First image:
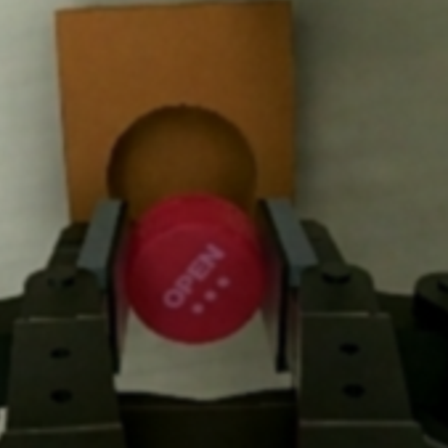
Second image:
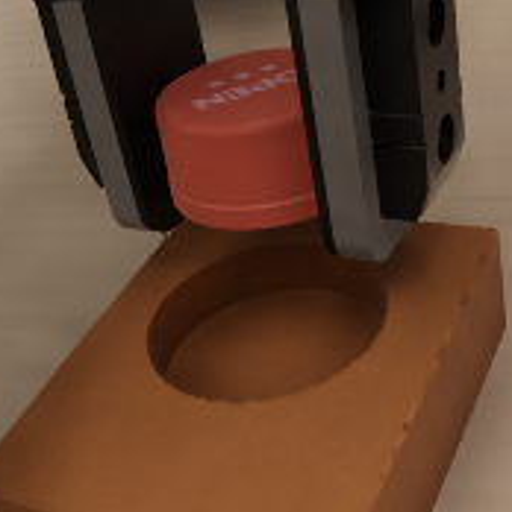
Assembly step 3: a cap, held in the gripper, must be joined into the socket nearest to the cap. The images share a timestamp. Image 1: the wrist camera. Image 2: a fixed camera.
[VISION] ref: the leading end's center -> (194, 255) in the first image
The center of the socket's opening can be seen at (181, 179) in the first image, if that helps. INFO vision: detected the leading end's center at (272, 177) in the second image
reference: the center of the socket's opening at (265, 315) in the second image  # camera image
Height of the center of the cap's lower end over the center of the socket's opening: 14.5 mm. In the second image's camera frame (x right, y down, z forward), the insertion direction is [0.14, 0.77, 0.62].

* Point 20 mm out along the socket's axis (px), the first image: (182, 205)
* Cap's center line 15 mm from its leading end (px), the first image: (195, 287)
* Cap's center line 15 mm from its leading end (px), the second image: (254, 81)
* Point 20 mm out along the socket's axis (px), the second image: (232, 197)
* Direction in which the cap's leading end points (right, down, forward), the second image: [0.11, 0.81, 0.57]
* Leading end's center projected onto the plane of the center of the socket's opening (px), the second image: (291, 258)
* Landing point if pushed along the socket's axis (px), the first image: (192, 233)

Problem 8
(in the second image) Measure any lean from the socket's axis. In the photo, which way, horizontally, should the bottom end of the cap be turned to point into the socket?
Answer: Right

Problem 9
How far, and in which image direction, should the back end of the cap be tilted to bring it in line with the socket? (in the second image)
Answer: 3° to the left

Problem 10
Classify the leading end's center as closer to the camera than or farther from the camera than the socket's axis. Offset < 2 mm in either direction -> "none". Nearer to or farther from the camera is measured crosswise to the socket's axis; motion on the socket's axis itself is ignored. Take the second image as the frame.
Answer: Farther

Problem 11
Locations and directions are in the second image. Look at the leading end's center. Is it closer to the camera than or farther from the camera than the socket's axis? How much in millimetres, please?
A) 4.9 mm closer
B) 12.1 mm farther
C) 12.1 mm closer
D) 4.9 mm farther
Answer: B

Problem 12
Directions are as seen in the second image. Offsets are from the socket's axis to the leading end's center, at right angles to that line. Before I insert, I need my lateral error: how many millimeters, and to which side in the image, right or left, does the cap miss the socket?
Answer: 5.8 mm, right

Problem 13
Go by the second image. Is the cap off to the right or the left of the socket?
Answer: It's off to the right.

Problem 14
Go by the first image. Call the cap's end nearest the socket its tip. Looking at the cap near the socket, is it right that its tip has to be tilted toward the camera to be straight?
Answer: No
